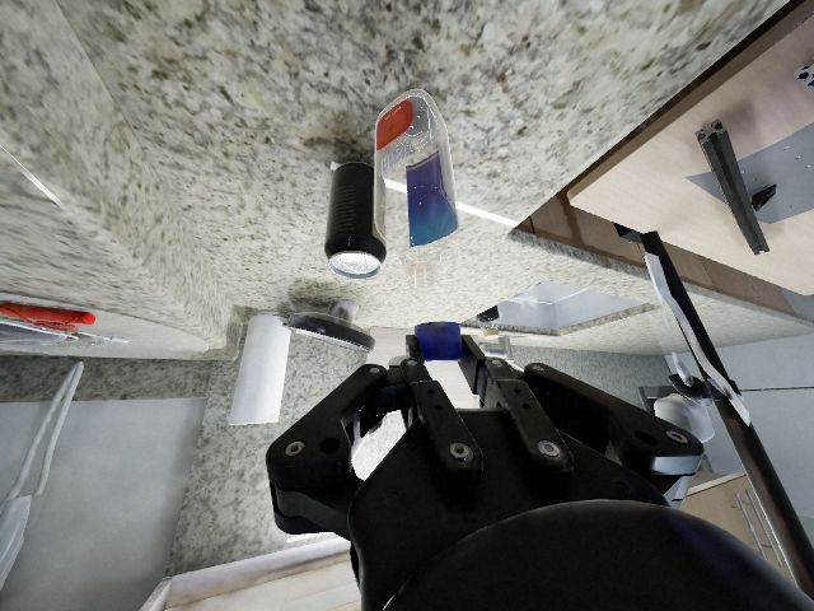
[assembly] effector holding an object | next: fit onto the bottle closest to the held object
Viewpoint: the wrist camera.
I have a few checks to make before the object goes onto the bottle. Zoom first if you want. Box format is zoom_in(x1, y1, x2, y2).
zoom_in(370, 250, 540, 420)
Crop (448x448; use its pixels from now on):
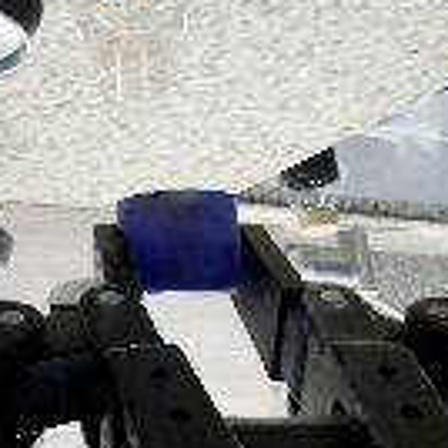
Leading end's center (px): (175, 201)
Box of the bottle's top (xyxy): [92, 61, 182, 103]
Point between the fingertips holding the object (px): (173, 257)
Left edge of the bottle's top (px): (91, 87)
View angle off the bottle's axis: 63°
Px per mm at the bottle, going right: 3.6
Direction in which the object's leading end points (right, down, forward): [-0.03, -0.96, 0.29]
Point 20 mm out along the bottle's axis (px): (141, 150)
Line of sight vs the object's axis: 78°
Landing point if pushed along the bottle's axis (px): (164, 76)
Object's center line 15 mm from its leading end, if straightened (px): (180, 260)
